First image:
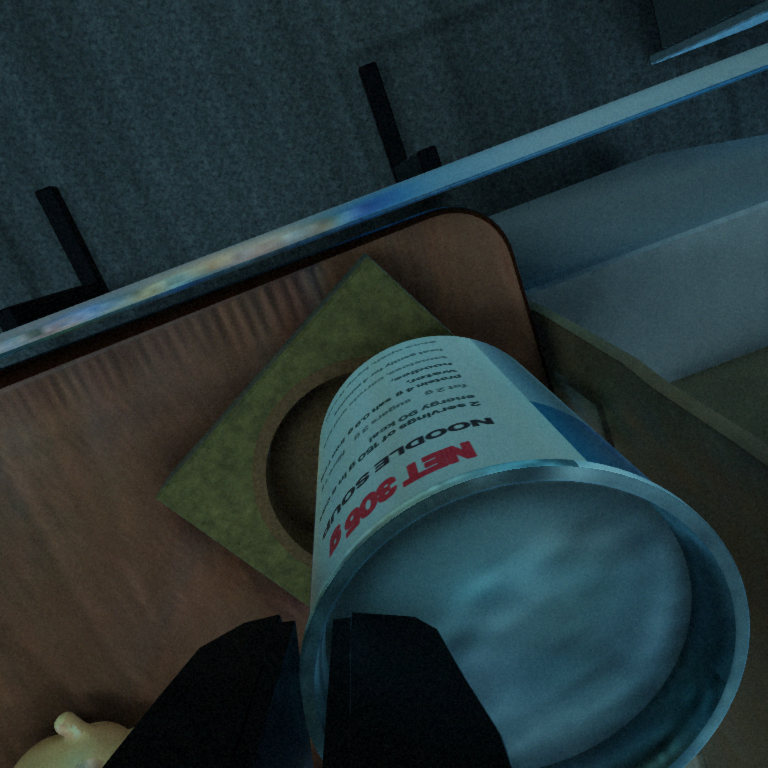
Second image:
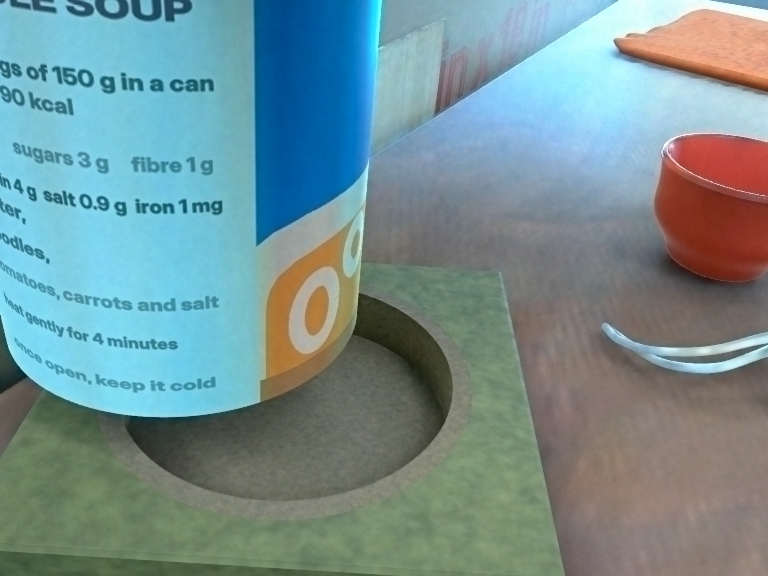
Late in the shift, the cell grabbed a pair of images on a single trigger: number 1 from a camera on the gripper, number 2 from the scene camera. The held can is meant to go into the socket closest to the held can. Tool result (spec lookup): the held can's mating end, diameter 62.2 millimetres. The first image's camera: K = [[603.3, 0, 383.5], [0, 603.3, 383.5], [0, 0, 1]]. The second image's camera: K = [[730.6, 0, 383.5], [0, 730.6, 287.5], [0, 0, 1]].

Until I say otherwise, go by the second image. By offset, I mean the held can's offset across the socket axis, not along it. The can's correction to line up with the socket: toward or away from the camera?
Toward
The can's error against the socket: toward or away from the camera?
Away
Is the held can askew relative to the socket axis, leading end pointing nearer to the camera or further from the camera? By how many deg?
0°
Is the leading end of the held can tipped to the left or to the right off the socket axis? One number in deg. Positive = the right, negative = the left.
-1
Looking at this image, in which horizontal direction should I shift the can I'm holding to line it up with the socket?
To the right.
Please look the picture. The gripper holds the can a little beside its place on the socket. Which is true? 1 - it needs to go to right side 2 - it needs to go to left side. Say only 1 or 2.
1
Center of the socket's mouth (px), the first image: (377, 475)
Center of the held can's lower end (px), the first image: (437, 450)
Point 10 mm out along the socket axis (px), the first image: (379, 490)
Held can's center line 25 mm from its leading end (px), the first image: (455, 495)
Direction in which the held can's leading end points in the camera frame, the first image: [-0.08, -0.29, 0.95]
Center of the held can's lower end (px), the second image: (190, 304)
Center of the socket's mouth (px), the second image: (290, 371)
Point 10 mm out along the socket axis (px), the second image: (290, 330)
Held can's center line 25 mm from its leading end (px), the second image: (182, 181)
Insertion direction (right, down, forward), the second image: [-0.07, 0.84, 0.54]
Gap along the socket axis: 11.9 mm
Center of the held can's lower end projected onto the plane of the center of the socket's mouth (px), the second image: (195, 354)
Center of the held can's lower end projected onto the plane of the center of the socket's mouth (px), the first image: (430, 434)
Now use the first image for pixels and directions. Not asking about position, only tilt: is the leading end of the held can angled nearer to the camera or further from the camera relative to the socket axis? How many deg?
1° nearer
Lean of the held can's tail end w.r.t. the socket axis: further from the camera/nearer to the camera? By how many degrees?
1° further
